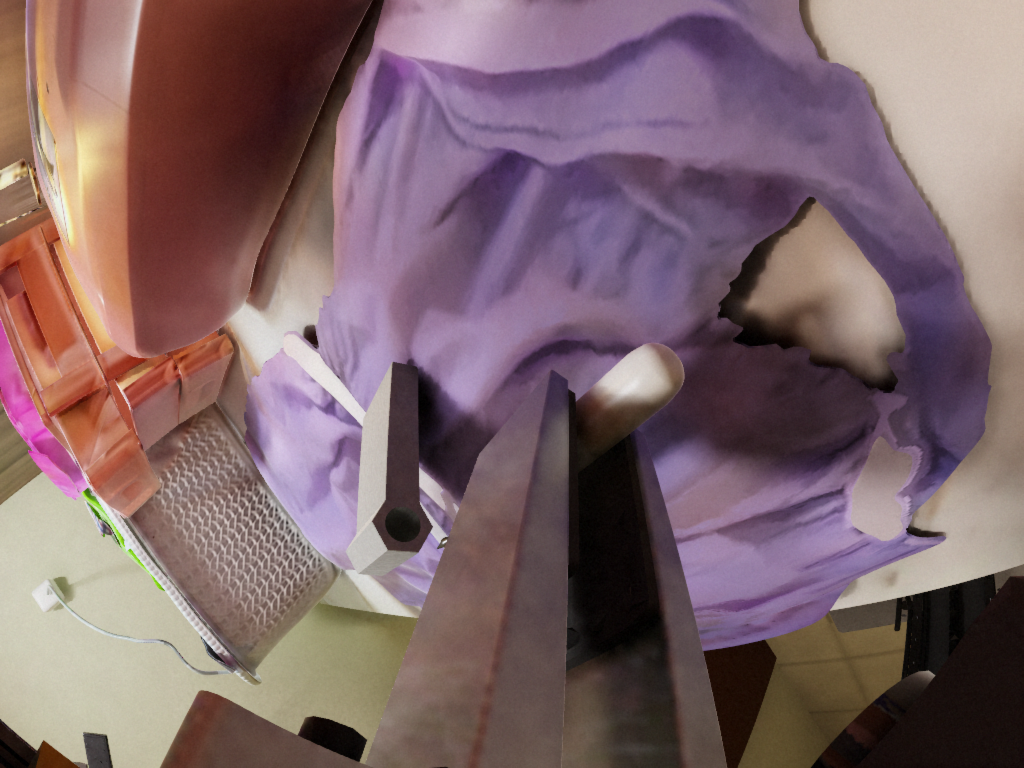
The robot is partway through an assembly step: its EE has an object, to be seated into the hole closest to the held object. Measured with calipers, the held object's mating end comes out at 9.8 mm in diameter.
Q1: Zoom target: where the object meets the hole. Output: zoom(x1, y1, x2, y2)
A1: zoom(340, 450, 500, 610)
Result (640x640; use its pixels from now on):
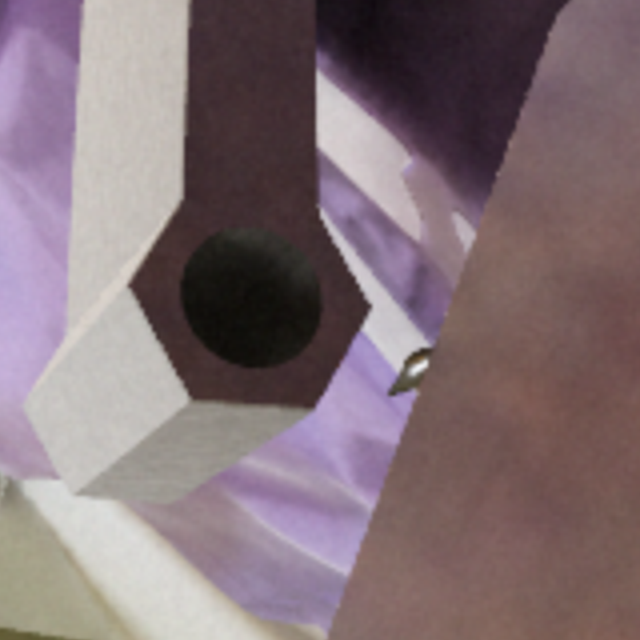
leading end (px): (388,395)
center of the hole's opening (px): (252,297)
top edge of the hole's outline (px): (258,227)
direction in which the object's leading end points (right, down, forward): [-0.53, 0.57, 0.62]
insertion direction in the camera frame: [-0.46, 0.49, 0.74]
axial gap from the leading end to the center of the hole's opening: 3 mm
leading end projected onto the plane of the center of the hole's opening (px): (375,402)

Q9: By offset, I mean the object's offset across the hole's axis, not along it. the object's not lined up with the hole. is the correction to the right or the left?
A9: to the left

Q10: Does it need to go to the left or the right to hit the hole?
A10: left

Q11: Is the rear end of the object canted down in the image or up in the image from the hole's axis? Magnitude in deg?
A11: up, 7°

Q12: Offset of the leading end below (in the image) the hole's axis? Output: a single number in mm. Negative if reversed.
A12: 6

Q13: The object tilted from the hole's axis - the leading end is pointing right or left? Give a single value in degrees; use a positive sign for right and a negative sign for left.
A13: -5
